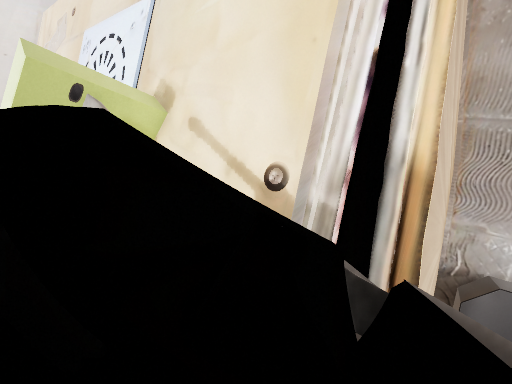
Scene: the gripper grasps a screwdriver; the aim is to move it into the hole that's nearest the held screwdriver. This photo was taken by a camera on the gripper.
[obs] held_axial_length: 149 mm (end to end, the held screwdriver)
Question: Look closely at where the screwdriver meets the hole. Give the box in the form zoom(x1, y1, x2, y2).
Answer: zoom(30, 20, 130, 120)
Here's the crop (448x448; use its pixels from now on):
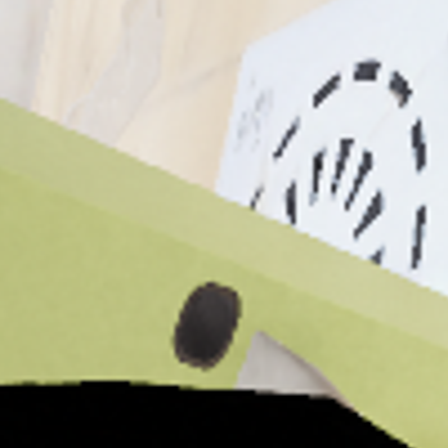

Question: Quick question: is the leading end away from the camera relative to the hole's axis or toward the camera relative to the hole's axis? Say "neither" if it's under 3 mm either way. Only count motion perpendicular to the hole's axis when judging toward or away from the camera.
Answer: toward

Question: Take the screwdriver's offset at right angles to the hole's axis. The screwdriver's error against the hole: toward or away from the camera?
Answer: Toward

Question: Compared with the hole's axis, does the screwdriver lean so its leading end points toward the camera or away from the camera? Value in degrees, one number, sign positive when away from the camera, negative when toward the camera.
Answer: -5

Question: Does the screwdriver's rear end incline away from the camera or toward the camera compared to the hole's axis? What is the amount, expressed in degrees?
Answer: away, 5°
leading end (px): [249, 360]
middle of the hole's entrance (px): [206, 326]
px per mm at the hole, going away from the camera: 8.6
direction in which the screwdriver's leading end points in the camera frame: [-0.75, -0.56, 0.35]
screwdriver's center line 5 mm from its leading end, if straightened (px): [259, 381]
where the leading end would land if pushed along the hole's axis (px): [203, 271]
